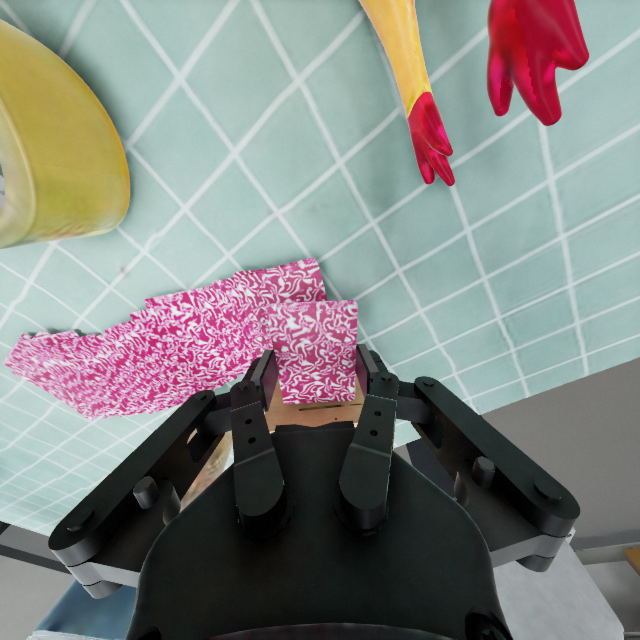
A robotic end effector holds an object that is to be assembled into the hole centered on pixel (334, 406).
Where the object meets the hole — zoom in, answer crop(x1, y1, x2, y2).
crop(250, 260, 440, 450)
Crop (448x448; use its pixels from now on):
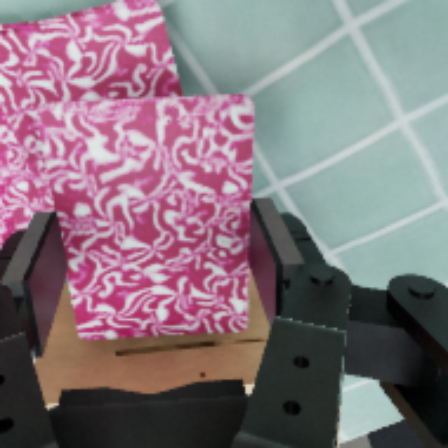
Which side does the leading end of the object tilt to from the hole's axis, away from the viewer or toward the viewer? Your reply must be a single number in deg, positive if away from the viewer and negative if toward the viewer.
0
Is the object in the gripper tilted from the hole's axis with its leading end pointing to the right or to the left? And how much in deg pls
left, 4°
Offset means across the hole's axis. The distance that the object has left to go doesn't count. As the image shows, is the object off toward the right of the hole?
No
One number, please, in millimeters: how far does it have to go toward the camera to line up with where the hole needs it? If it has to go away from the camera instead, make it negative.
+3.6 mm
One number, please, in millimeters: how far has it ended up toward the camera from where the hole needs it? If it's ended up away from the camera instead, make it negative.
-3.6 mm
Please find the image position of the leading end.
(163, 335)
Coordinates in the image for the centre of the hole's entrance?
(199, 344)
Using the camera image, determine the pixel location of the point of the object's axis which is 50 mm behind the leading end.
(153, 214)
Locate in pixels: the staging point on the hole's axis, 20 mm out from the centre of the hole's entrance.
(193, 301)
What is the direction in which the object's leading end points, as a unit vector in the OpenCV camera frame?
[0.06, 0.88, 0.47]
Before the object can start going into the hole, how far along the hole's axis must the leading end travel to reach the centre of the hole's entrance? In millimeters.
3.0 mm
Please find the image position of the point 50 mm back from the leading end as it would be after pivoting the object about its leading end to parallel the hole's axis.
(141, 217)
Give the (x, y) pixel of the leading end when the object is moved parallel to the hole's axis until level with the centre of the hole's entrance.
(164, 341)
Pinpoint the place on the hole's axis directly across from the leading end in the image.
(198, 338)
